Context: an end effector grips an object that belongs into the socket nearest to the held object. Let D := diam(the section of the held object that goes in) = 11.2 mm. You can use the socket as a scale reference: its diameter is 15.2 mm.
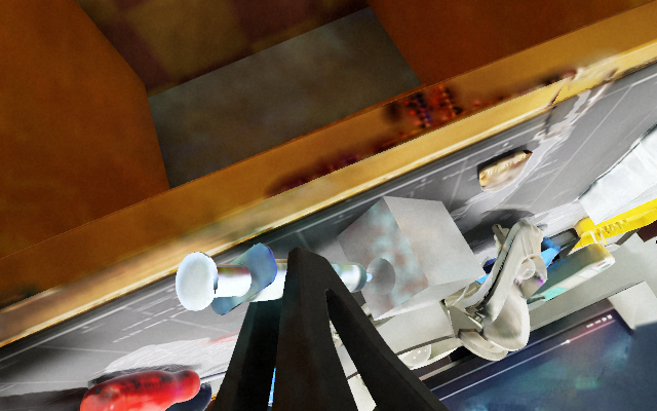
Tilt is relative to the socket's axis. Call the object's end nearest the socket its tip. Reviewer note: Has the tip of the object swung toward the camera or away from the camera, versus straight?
The tip has swung 13° away from the camera.

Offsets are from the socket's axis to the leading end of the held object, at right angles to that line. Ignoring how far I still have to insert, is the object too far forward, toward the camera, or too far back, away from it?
It's too far back.

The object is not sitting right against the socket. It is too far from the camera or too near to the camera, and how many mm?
Too far from the camera, by 1.7 mm.

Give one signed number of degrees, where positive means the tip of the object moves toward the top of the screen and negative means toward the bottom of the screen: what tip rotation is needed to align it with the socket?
3

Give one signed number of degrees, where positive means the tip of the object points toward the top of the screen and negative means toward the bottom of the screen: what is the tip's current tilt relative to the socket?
-3
